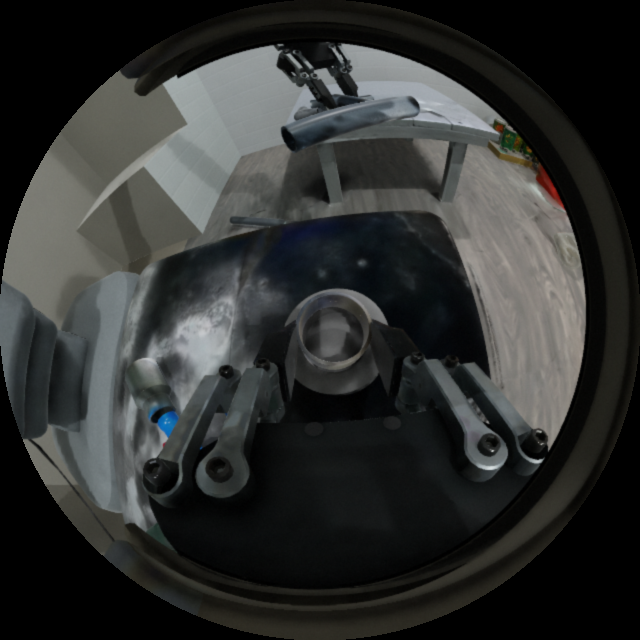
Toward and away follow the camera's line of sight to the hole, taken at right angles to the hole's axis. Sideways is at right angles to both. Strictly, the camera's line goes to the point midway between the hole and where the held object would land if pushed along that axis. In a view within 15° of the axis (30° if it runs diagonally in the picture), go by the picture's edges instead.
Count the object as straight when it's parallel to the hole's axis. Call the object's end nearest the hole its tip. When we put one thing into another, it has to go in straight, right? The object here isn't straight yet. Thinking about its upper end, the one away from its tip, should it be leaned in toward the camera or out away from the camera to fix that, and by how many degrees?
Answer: Out away from the camera, 6 degrees.
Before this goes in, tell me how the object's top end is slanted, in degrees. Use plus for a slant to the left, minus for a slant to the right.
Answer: -8°
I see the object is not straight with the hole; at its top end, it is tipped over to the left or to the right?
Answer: It is tipped to the right.
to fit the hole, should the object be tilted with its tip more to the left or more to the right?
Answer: right
